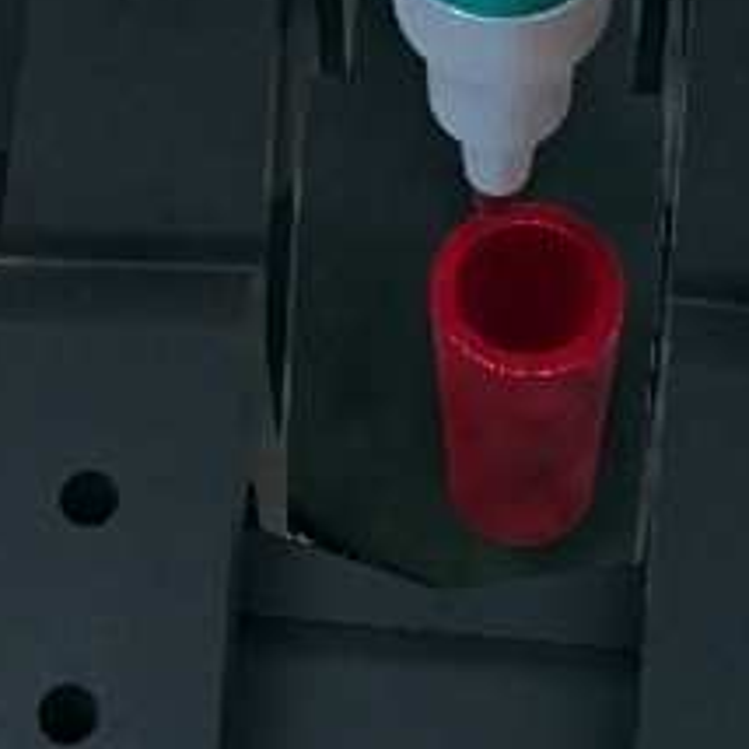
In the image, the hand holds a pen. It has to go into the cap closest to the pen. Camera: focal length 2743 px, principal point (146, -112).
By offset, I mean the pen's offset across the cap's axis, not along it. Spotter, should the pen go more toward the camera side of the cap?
Yes

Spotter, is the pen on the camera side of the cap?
No

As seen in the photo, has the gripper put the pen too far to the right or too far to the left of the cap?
It has put it too far to the left.

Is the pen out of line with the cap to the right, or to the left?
left

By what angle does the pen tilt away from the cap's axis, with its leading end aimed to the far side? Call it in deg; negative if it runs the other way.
0.7
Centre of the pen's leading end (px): (496, 207)
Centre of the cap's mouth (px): (527, 287)
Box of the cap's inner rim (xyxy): [456, 224, 598, 352]
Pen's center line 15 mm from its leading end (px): (498, 121)
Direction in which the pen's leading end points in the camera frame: [0.09, 0.56, 0.83]
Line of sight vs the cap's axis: 26.3 degrees

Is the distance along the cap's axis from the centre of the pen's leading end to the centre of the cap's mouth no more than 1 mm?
No
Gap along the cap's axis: 11.1 mm
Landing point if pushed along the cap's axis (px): (495, 267)
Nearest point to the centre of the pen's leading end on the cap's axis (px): (529, 228)
